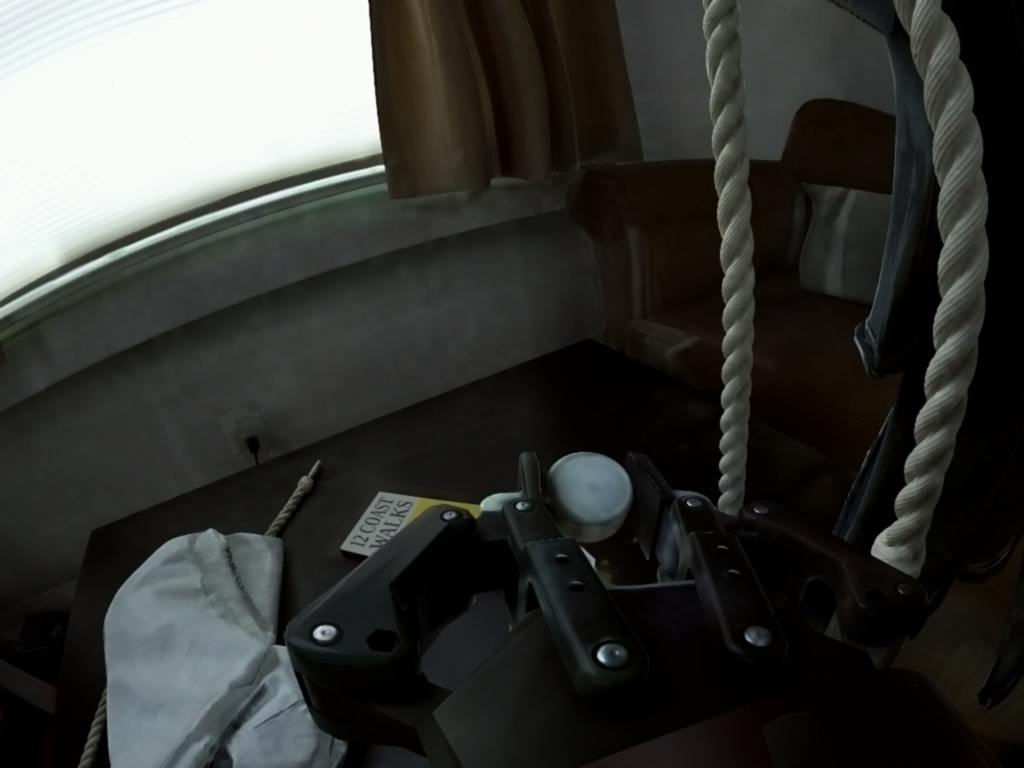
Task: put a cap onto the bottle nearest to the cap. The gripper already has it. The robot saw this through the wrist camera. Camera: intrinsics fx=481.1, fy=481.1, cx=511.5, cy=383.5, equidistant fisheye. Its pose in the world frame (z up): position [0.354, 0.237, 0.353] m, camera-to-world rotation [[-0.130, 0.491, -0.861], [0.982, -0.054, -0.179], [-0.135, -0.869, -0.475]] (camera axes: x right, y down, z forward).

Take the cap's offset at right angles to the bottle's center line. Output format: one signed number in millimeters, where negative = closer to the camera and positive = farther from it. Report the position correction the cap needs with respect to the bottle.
1.6
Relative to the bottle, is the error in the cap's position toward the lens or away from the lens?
Toward the lens
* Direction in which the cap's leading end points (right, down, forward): [-0.03, 0.71, 0.70]
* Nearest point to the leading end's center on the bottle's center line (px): [559, 503]
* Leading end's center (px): [584, 504]
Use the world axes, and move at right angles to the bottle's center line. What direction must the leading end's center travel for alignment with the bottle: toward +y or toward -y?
-y
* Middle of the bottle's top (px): [565, 566]
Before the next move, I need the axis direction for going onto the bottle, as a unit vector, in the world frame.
[0.00, 0.00, -1.00]
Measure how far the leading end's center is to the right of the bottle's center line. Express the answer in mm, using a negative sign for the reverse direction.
+8.6
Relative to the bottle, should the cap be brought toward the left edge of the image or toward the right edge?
It should be brought toward the left edge.
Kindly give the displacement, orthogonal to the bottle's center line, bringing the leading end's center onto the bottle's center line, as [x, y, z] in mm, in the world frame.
[-0.8, -8.7, 0.0]
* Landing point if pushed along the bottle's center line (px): [587, 567]
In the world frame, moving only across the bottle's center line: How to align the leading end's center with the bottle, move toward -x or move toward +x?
-x
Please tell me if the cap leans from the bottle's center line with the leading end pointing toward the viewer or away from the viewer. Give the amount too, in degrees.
Away, 16 degrees
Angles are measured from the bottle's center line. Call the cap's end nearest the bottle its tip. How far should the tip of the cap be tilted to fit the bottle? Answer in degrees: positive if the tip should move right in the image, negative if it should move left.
+10°
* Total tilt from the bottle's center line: 19 degrees
